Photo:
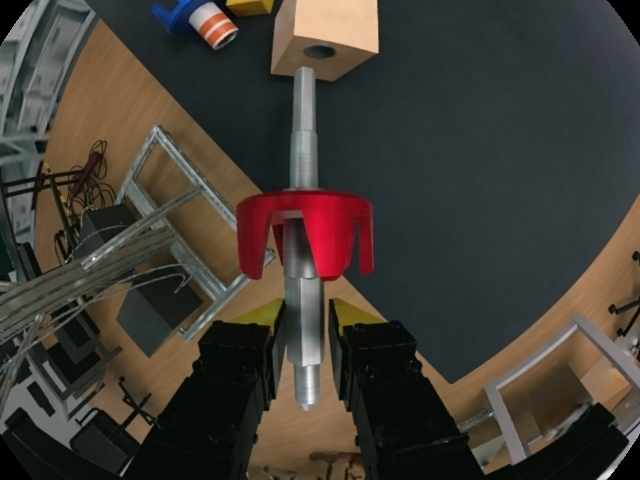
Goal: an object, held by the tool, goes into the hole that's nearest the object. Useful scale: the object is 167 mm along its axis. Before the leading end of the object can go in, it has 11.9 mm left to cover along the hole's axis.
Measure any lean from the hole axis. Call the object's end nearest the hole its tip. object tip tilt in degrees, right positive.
-1.6
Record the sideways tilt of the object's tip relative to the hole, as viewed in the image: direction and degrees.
Left, 1.6°
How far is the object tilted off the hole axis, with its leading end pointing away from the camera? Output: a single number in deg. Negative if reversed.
17.5
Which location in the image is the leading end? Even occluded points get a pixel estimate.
(304, 71)
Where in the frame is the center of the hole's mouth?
(320, 52)
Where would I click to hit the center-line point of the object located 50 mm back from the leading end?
(303, 159)
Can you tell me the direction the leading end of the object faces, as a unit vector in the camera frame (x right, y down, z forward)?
[-0.01, -1.00, 0.02]
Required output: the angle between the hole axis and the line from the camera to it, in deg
64.2°
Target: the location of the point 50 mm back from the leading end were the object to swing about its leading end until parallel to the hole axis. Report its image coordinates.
(301, 165)
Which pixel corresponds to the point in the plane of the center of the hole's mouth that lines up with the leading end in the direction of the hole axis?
(305, 52)
